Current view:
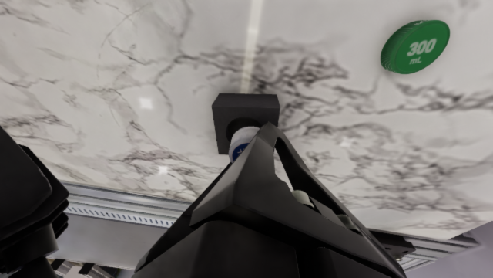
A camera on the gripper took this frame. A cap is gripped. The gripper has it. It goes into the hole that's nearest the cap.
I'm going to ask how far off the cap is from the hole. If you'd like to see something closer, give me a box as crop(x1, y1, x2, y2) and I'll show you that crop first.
crop(200, 70, 310, 180)
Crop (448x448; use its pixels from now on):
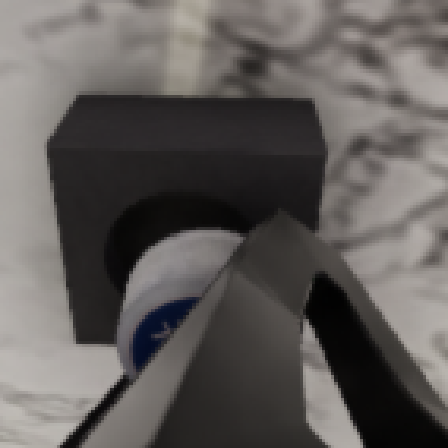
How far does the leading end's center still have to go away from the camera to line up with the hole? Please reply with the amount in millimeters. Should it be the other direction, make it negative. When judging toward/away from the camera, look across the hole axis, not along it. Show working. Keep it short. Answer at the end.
Leading end at x=209, y=300, hole at x=183, y=262
Gap along the axis ≈ 11.2 mm
Pushed straight in, it lands at x=212, y=265
Its miss has a component of 0.1 px away from the camera
Scale that way ≈ 4.14 px/mm
Offset = 0.1 / 4.14 = 0.0 mm
Final answer: 0.0
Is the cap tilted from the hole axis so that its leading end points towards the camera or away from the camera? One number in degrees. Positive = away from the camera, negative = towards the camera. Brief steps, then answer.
If it were straight, the cap would be seen about 38° from end-on
It's seen about 37° from end-on
Its back end leans 38 - 37 = 1° towards the camera, so its leading end points away from the camera
Final answer: 1
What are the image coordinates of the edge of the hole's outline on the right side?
x=262, y=271
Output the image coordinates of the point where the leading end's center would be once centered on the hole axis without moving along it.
x=178, y=296
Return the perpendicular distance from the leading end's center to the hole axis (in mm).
5.8 mm
